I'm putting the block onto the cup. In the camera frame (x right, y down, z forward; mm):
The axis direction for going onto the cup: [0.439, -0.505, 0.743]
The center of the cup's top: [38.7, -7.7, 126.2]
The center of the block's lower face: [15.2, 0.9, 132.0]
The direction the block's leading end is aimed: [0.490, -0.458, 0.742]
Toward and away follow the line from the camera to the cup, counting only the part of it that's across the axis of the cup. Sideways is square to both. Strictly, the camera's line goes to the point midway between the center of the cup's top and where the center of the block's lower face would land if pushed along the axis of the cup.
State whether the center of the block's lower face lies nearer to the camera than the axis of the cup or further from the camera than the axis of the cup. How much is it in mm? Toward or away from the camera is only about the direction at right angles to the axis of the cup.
16.5 mm further
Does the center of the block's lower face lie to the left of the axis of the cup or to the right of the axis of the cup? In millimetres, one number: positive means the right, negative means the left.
-16.7
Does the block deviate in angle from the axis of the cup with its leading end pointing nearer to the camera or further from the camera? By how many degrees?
1° further
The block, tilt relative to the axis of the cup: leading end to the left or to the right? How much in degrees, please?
4° right
